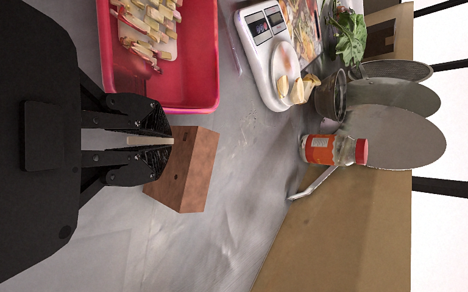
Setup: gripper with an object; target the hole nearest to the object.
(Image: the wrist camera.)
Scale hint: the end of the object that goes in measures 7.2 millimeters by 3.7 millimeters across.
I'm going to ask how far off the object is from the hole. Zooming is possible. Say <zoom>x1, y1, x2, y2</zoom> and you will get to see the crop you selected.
<zoom>130, 110, 230, 210</zoom>
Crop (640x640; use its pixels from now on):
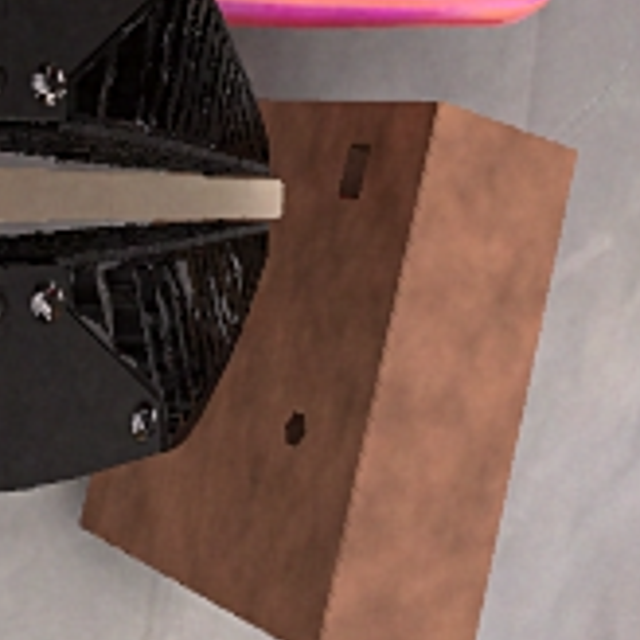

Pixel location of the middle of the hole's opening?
(354, 171)

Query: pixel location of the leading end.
(278, 198)

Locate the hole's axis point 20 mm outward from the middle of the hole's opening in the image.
(251, 141)

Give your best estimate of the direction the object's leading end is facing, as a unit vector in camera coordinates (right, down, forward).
[0.65, -0.01, 0.76]

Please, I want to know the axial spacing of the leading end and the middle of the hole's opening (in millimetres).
10.6

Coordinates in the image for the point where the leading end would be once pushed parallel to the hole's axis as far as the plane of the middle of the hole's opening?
(331, 212)

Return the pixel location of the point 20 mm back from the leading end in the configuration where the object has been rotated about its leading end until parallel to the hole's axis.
(165, 169)

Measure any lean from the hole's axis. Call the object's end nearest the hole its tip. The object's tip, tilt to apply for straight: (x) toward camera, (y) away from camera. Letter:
x

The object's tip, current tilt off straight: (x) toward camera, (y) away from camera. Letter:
y

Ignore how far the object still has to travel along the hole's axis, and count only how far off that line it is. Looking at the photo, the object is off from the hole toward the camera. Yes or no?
No

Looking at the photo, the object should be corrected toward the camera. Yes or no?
Yes

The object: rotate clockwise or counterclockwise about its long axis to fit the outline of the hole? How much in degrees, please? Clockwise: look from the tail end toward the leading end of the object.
Can't tell exactly from this view: somewhere between 7° clockwise and 33° counterclockwise. I'd look again from closer, or from another side.

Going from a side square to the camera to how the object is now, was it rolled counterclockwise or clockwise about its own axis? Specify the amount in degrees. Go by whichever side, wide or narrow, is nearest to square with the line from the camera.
Hard to tell from this view: somewhere between 23° clockwise and 16° counterclockwise. I'd look again from closer, or from another side.

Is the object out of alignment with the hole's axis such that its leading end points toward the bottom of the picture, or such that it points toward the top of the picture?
up

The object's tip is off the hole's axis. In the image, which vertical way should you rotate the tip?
Down

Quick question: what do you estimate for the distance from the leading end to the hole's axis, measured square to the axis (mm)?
8.6
